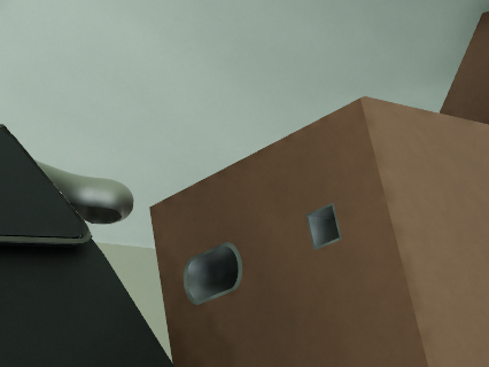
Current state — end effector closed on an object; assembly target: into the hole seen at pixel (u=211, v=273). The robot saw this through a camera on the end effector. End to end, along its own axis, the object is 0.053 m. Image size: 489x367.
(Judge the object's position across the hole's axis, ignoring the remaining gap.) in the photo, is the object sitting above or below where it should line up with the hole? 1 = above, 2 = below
1
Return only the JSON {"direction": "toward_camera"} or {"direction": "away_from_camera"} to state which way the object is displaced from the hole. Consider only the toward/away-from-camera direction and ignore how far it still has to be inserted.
{"direction": "away_from_camera"}
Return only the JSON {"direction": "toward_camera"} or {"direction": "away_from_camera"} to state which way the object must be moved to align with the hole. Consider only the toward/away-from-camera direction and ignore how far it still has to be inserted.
{"direction": "toward_camera"}
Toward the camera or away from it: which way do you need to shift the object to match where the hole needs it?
Toward
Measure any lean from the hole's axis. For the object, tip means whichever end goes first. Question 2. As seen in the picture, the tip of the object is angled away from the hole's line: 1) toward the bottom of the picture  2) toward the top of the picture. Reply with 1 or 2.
1
